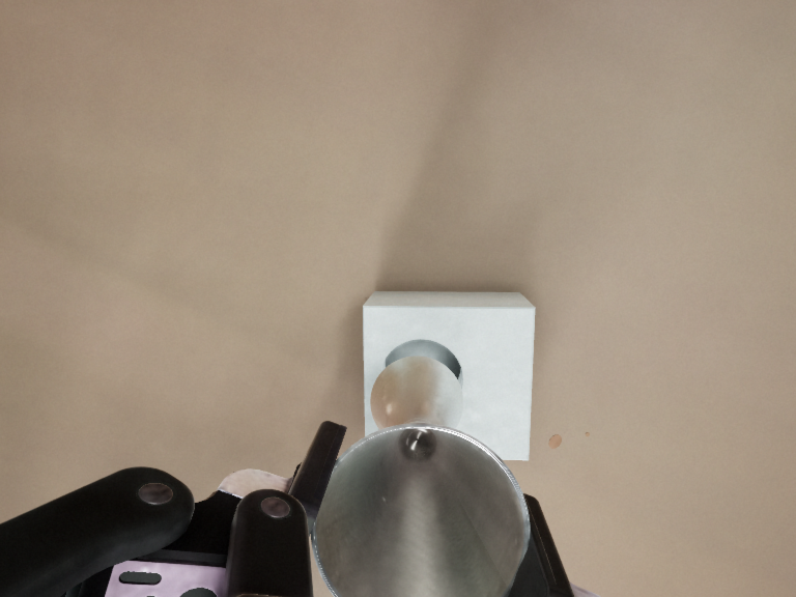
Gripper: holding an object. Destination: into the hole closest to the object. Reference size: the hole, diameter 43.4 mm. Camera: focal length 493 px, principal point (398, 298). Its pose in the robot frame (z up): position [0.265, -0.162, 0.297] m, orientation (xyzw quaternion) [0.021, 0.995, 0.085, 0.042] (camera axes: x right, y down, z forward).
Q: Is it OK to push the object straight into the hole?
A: Not yet. Tilt the object's tail end 8 degrees away from the camera, pivoting on its leading end. Move the object 1.0 mm right and 1.5 mm away from the camera. Then slide it straight in.

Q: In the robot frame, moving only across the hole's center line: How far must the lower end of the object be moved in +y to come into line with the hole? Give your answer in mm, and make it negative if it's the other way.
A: 1.6

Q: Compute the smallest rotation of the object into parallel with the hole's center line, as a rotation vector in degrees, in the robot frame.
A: [-8, 3, 0]

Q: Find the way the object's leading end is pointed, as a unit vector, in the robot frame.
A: [0.05, 0.14, -0.99]
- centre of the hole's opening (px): (421, 379)
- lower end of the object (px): (416, 402)
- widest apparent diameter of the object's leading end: 93 px
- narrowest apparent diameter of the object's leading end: 92 px
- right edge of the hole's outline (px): (462, 384)
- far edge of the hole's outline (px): (417, 418)
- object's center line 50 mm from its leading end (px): (417, 436)
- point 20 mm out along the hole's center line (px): (419, 393)
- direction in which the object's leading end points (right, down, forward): [0.03, -0.03, 1.00]
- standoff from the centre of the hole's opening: 35.1 mm
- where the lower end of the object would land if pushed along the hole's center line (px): (419, 376)
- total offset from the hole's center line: 1.8 mm
